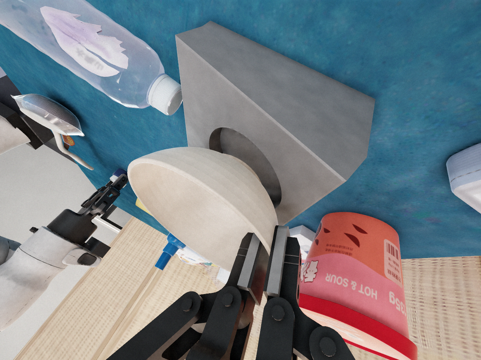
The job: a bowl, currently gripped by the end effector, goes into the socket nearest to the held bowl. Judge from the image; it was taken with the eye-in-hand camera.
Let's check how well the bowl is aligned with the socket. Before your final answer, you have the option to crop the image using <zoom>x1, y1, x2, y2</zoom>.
<zoom>130, 60, 320, 250</zoom>
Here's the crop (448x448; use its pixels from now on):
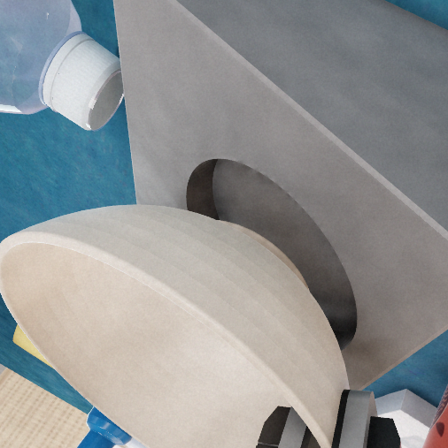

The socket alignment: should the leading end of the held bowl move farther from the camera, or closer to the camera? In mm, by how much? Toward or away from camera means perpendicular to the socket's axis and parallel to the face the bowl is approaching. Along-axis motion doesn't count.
0.9 mm closer

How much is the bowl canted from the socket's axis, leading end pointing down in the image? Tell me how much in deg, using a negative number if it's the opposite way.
-11

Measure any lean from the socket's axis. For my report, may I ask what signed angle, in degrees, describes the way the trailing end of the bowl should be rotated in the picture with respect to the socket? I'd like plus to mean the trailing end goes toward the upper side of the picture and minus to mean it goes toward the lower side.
+11°

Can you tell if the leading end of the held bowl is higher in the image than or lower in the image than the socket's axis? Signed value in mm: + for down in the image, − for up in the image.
+1.0

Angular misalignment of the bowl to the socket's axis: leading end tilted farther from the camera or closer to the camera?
farther

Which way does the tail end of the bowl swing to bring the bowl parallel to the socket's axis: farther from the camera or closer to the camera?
farther

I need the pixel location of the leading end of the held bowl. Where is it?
(241, 281)

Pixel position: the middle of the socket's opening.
(261, 263)

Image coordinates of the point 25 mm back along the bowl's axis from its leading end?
(202, 330)

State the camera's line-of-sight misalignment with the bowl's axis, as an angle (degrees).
56

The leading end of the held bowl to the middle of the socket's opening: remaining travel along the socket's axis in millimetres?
10.5 mm

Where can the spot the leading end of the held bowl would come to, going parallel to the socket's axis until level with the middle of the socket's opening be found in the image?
(262, 265)

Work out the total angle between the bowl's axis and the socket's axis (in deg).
16
